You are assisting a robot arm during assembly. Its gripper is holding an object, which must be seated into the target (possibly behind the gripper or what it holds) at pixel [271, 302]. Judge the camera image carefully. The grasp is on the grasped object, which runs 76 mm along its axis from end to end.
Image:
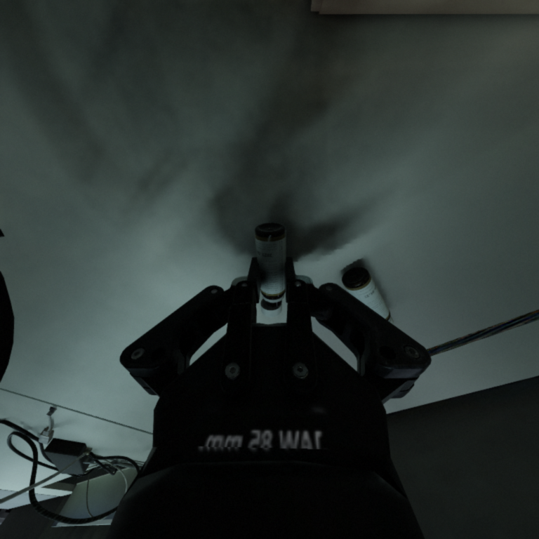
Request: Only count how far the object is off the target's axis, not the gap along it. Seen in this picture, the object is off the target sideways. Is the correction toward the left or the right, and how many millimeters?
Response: Toward the left, 2.6 mm
